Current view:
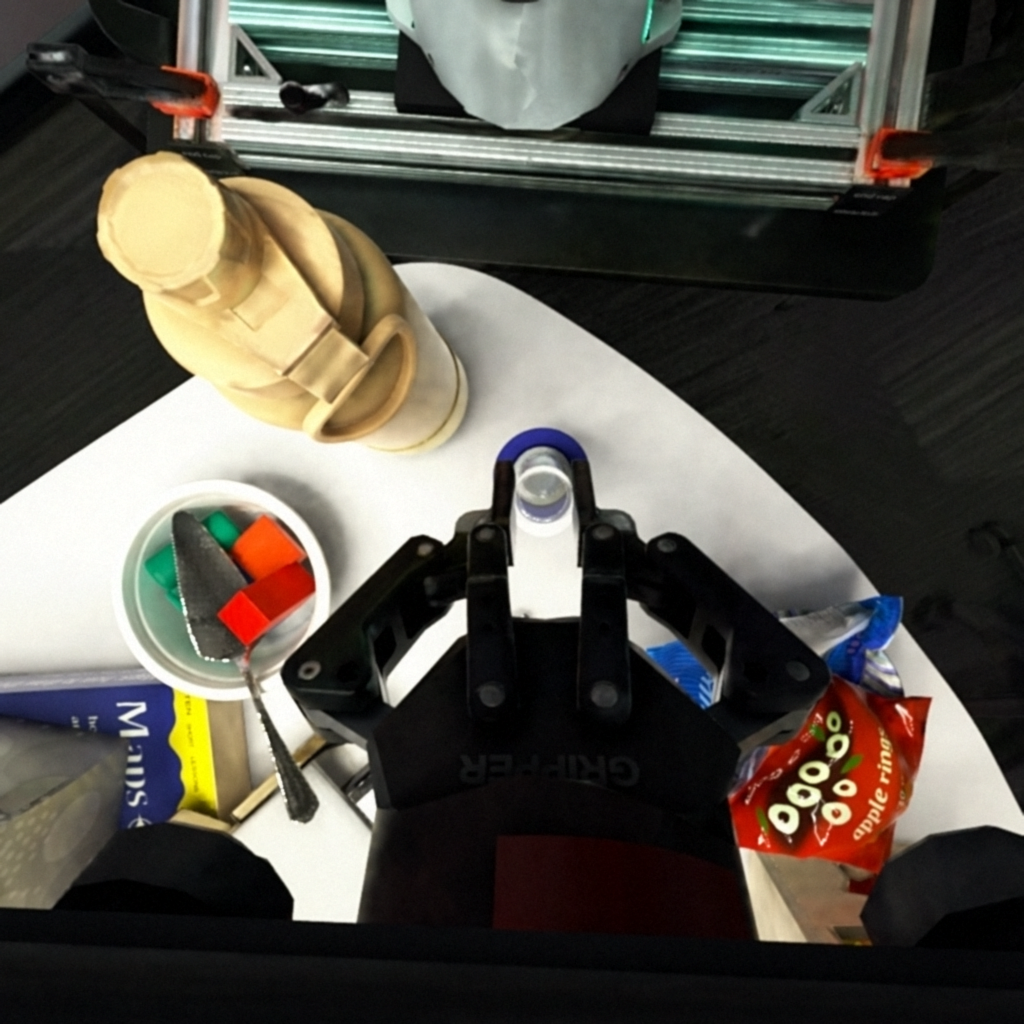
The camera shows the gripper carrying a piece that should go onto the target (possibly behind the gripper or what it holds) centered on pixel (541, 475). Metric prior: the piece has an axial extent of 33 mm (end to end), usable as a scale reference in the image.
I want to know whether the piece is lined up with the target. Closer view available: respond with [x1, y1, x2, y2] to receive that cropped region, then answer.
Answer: [470, 400, 630, 560]
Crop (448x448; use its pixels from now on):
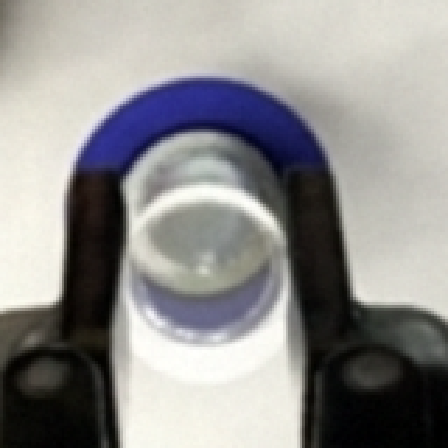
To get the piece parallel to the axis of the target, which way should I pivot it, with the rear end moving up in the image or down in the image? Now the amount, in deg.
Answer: down, 8°
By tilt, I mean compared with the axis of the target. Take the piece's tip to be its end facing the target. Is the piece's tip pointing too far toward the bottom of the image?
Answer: Yes
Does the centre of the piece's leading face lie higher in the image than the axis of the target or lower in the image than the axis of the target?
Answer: lower
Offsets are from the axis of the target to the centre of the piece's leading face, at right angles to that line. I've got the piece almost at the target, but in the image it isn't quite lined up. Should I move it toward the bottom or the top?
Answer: top
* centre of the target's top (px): (201, 212)
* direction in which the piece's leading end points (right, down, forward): [0.06, 0.09, 0.99]
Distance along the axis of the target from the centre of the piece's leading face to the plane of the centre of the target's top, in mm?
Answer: Hard to tell from nearly end-on: about 0 to 7 mm. A side view would help.
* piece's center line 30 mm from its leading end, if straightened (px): (208, 301)
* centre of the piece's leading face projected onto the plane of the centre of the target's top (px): (205, 289)
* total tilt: 8°
